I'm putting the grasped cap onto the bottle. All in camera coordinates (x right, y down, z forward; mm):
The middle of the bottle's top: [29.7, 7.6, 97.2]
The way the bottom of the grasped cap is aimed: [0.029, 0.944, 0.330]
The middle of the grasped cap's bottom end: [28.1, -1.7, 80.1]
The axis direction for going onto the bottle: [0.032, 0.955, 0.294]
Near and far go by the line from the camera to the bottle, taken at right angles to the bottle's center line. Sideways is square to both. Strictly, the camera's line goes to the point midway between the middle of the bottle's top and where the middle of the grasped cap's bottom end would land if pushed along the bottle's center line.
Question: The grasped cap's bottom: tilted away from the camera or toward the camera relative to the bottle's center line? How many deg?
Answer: away, 2 deg
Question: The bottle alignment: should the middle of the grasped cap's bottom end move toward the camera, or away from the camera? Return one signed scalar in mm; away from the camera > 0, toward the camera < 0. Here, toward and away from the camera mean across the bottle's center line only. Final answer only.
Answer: 13.2
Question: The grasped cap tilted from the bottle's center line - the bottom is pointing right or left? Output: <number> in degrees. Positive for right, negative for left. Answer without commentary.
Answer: -1
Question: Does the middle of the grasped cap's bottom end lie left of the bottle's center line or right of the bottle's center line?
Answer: right
